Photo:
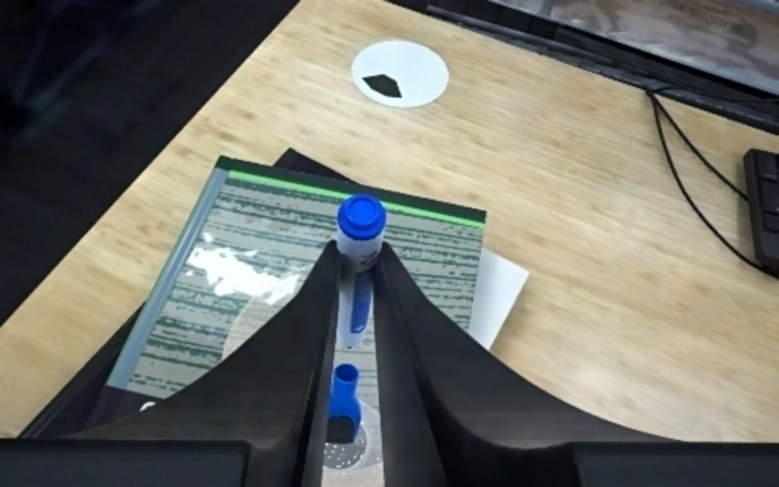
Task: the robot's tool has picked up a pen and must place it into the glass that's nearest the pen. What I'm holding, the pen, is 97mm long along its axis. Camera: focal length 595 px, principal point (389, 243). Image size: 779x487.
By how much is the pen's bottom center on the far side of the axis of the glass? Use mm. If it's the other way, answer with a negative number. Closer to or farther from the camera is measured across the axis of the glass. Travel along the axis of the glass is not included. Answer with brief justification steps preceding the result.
Bottom at (349, 345), glass at (337, 359)
Gap along the axis ≈ 1.2 mm
Pushed straight in, it lands at (349, 347)
Its miss has a component of 11.9 px further from the camera
Scale that way ≈ 2.71 px/mm
Offset = 11.9 / 2.71 = 4.4 mm
=> 4.4

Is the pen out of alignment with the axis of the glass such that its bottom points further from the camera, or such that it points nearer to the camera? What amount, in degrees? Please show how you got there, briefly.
Bottom at (349, 345)
50 mm back along its center line: (354, 293)
If it were straight, that would be at (351, 275)
The difference has a component of 17.2 px nearer to the camera
At about 3.2 px/mm, that's 17.2 / 3.2 = 5.4 mm
Its rear end leans asin(5.4 / 50) = 6° that way, so its bottom points further from the camera
=> further, 6°

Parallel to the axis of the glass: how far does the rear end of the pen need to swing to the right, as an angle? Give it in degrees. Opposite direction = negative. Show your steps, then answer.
Bottom at (349, 345)
50 mm back along its center line: (354, 293)
If it were straight, that would be at (351, 275)
The difference has a component of 3.2 px to the right
At about 3.63 px/mm, that's 3.2 / 3.63 = 0.9 mm
Its rear end leans asin(0.9 / 50) = 1° that way, so its bottom points to the left
=> -1

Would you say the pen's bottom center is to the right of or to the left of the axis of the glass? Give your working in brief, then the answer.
Bottom at (349, 345), glass at (337, 359)
Gap along the axis ≈ 1.2 mm
Pushed straight in, it lands at (349, 347)
Its miss has a component of 11.6 px to the right
Scale that way ≈ 2.88 px/mm
Offset = 11.6 / 2.88 = 4.0 mm
=> right

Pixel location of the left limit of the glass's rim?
(227, 360)

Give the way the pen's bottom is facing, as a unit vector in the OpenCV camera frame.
[-0.09, 0.44, 0.89]

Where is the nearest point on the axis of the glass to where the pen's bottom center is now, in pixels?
(337, 357)
